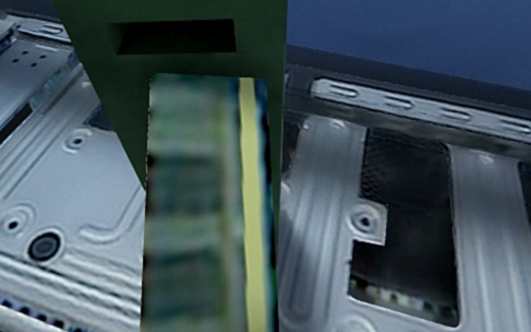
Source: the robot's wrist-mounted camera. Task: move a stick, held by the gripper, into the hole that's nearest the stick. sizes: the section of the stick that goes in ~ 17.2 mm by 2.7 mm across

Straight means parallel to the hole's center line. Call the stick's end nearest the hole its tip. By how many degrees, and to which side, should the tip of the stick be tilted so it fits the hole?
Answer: 11° to the right
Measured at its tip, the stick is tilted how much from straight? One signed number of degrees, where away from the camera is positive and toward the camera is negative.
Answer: -24°
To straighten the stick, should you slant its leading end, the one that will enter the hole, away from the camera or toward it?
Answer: away
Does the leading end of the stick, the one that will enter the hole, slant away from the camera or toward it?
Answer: toward
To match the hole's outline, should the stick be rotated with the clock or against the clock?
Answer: against
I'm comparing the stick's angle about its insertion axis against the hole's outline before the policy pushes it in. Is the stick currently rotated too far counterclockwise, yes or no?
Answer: No.
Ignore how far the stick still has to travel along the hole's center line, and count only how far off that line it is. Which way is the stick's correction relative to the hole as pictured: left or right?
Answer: Left
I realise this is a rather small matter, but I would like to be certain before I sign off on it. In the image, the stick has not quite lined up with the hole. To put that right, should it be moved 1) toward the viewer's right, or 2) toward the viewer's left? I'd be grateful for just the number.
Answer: 2
